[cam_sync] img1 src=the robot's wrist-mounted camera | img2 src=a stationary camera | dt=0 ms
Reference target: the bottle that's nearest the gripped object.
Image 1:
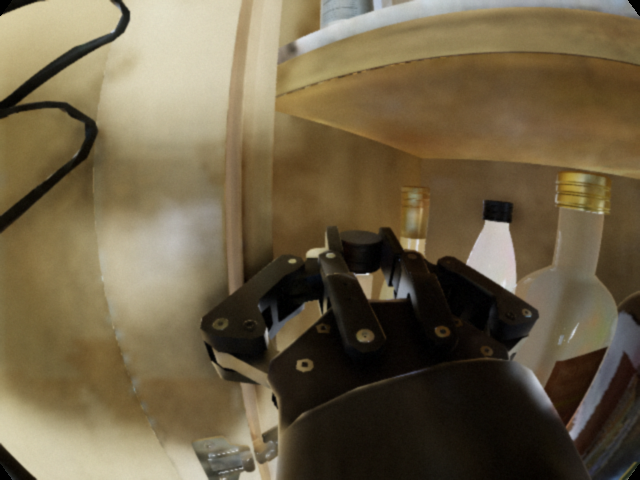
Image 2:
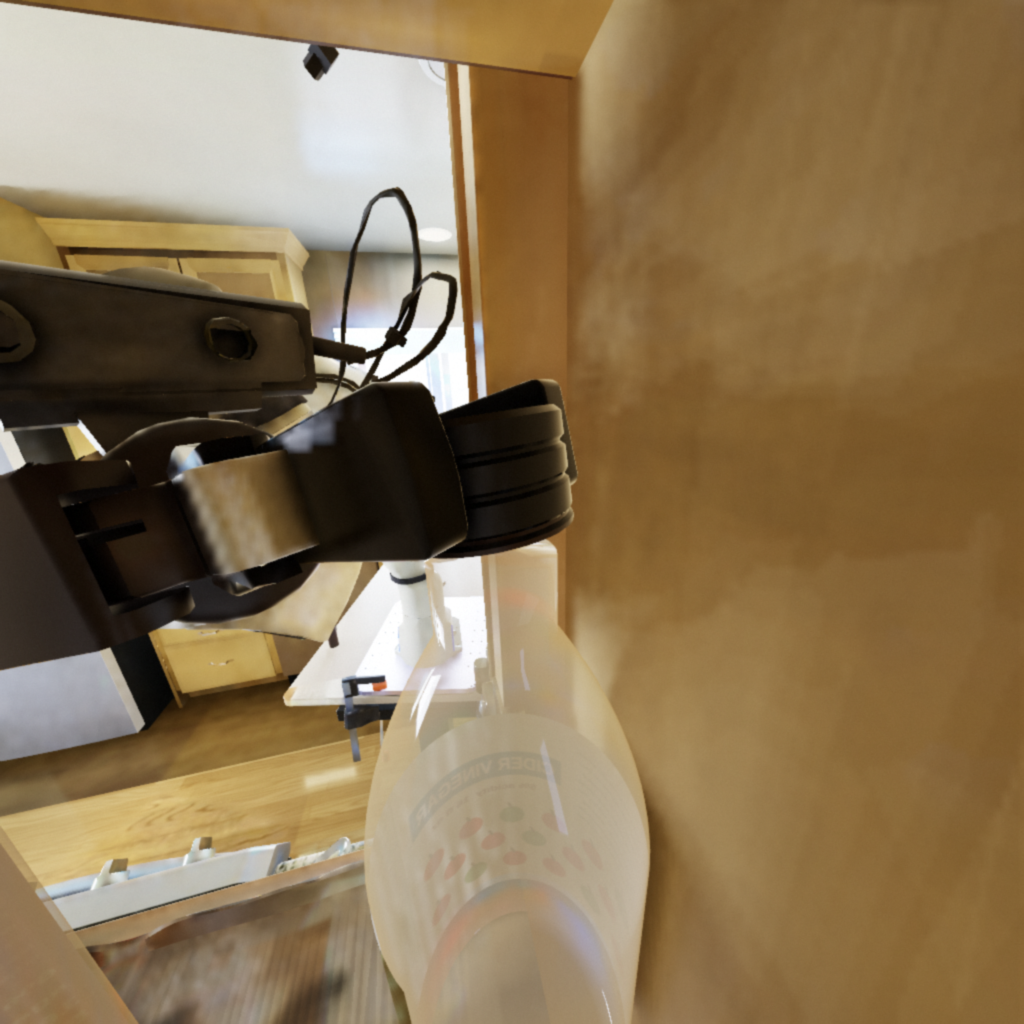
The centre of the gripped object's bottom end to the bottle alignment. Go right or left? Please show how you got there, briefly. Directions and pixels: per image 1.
Bottom at (357, 264), bottle at (353, 275)
Gap along the axis ≈ 6.7 mm
Pushed straight on, it lands at (356, 274)
Its miss has a component of 3.4 px right
Scale that way ≈ 1.54 px/mm
Offset = 3.4 / 1.54 = 2.2 mm
Answer: left
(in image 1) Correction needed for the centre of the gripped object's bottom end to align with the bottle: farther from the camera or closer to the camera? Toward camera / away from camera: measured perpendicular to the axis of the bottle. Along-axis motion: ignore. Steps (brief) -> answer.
Image 1: bottom at (357, 264), bottle at (353, 275)
Image 2: bottom at (489, 526), bottle at (491, 553)
Let g be the gap along the axis, d the offset away from image 1's camera, and s the offset to the right in image 1
s ≈ 2.2 mm
In image 1 it looks 7.1 mm out along the axis: 0.95 g + 0.31 d = 7.1
In image 2 it looks -0.1 mm across the axis (right is positive): 0.67 d - 0.74 s = -0.1
Solving: g = 6.7 mm, d = 2.3 mm
Answer: closer
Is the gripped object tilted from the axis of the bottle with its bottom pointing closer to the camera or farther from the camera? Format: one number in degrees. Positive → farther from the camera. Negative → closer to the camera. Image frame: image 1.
8
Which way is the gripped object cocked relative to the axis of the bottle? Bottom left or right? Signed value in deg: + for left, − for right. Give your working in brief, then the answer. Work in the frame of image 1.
Bottom at (357, 264)
10 mm back along its center line: (358, 249)
If it were straight, that would be at (358, 249)
The difference has a component of 0.4 px right
At about 1.57 px/mm, that's 0.4 / 1.57 = 0.3 mm
Its back end leans asin(0.3 / 10) = 2° that way, so its bottom points left
Answer: 2
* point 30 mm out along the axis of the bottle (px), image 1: (355, 228)
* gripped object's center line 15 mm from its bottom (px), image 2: (473, 441)
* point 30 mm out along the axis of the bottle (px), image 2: (480, 387)
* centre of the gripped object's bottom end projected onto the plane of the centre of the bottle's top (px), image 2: (491, 561)
